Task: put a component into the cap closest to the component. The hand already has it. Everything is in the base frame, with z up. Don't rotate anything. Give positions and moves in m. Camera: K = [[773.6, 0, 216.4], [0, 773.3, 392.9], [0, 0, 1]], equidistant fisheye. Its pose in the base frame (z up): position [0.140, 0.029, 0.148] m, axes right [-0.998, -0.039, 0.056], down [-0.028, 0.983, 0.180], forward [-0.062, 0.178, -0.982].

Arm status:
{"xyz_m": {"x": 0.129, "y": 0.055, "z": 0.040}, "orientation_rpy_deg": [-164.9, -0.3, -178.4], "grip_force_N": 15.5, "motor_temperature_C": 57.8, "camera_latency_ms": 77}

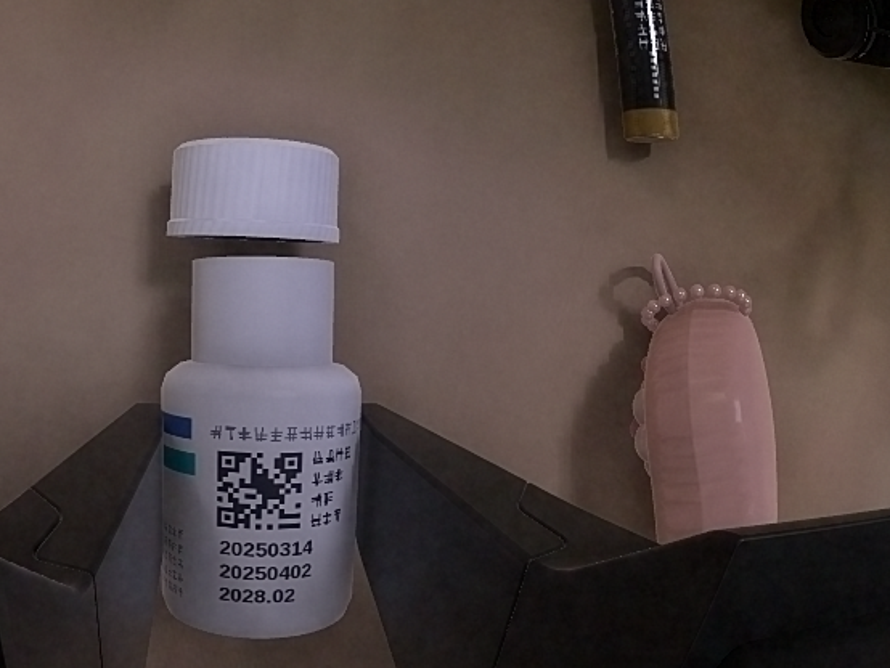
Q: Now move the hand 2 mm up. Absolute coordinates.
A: {"x": 0.129, "y": 0.055, "z": 0.042}
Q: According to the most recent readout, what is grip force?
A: 15.5 N
